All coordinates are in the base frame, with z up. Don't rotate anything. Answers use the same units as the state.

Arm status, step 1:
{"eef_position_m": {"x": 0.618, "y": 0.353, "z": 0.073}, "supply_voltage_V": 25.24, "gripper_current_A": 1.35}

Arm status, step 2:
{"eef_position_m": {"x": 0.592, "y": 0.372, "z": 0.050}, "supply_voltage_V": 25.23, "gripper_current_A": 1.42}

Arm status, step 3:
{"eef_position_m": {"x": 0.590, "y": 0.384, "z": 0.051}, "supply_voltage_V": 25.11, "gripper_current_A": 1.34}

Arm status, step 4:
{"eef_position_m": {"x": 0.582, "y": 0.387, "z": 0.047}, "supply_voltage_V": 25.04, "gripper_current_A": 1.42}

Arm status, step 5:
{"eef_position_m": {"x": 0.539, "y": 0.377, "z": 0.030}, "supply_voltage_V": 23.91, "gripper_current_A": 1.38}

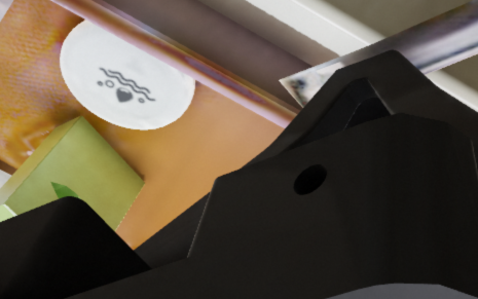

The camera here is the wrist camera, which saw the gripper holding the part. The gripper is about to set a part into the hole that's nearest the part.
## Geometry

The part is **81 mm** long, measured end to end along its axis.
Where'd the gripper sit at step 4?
{"x": 0.582, "y": 0.387, "z": 0.047}

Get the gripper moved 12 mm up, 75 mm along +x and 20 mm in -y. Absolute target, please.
{"x": 0.614, "y": 0.357, "z": 0.042}
